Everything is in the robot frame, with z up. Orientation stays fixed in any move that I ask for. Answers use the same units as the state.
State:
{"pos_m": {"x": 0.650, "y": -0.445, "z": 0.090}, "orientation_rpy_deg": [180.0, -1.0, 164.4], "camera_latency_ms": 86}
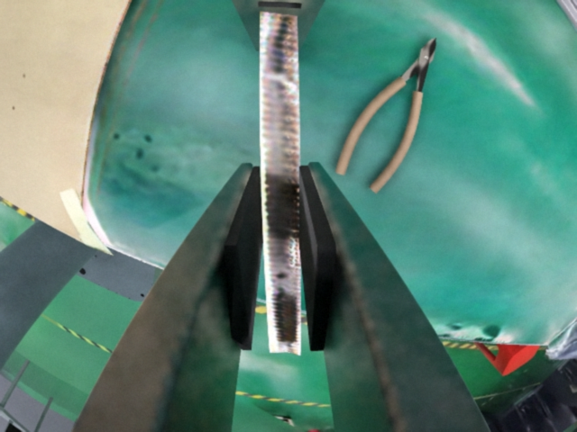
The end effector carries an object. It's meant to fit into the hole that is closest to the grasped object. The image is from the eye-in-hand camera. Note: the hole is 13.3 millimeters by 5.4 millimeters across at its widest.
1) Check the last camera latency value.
86 ms
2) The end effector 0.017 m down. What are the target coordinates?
{"x": 0.650, "y": -0.445, "z": 0.073}
